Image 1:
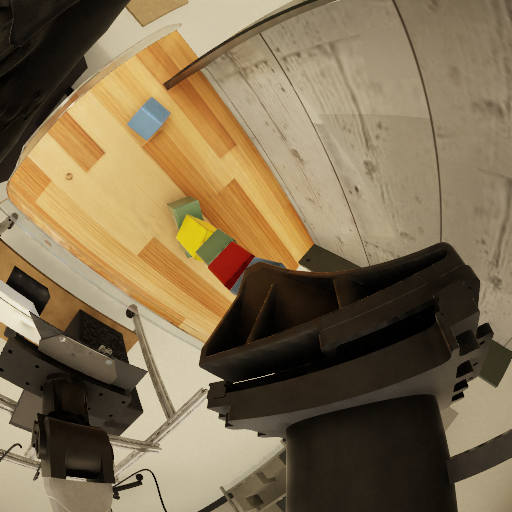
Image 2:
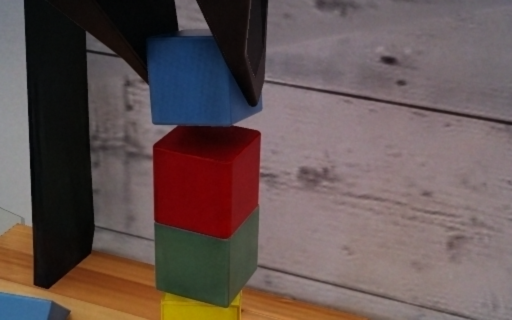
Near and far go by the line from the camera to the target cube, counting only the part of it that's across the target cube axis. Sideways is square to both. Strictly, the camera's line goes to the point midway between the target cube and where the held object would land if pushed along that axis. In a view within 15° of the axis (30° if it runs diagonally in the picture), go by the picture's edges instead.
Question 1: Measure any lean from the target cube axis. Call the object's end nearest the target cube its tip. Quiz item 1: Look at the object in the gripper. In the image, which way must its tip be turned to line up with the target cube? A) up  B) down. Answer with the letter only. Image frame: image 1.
A

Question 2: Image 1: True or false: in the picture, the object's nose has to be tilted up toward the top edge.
True

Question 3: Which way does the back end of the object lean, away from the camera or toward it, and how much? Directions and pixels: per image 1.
Toward the camera, 9 degrees.

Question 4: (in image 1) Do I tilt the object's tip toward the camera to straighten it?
Yes.

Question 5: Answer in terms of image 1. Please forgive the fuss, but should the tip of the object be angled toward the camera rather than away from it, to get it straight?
Yes
